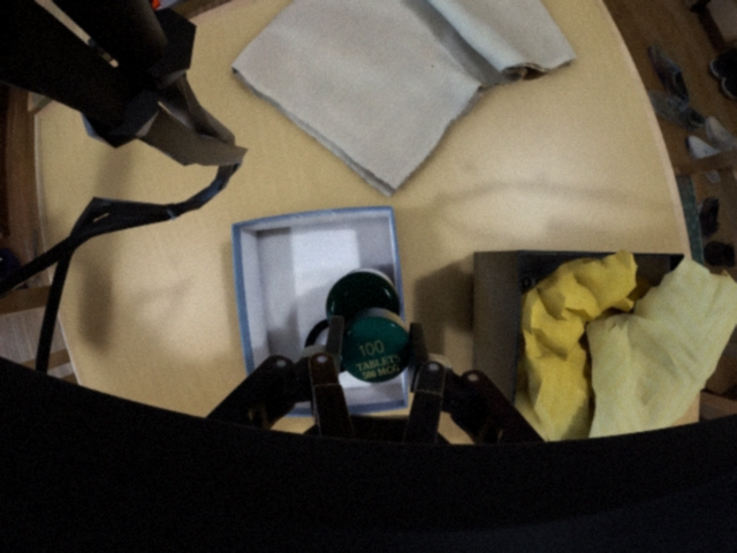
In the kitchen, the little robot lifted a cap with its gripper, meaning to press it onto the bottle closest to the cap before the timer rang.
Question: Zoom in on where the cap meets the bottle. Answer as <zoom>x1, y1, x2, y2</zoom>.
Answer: <zoom>280, 250, 440, 410</zoom>
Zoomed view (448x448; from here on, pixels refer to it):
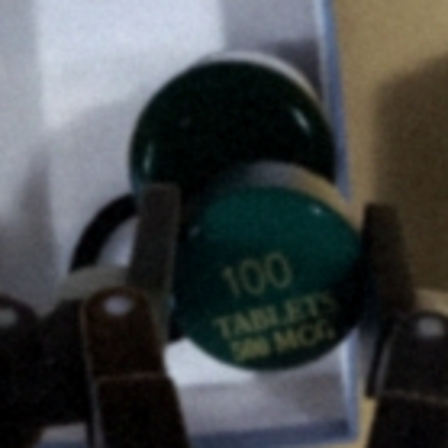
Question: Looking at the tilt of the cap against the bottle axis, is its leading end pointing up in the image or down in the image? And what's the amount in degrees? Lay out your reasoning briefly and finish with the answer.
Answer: Leading end at [267, 251]
10 mm back along its center line: [267, 270]
If it were straight, that would be at [266, 262]
The difference has a component of 8.5 px down in the image
At about 4.86 px/mm, that's 8.5 / 4.86 = 1.7 mm
Its rear end leans asin(1.7 / 10) = 10° that way, so its leading end points up in the image
=> up, 10 degrees
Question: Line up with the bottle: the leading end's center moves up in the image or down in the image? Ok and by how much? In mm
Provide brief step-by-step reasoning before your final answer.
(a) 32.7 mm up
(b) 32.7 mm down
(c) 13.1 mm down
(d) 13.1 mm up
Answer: Leading end at [267, 251], bottle at [227, 182]
Gap along the axis ≈ 9.2 mm
Pushed straight on, it lands at [267, 241]
Its miss has a component of 59.3 px down in the image
Scale that way ≈ 4.54 px/mm
Offset = 59.3 / 4.54 = 13.1 mm
=> d
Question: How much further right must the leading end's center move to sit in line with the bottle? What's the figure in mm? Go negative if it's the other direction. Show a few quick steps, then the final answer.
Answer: Leading end at [267, 251], bottle at [227, 182]
Gap along the axis ≈ 9.2 mm
Pushed straight on, it lands at [267, 241]
Its miss has a component of 40.1 px right
Scale that way ≈ 4.63 px/mm
Offset = 40.1 / 4.63 = 8.7 mm
=> -8.7
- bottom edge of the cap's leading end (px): [266, 335]
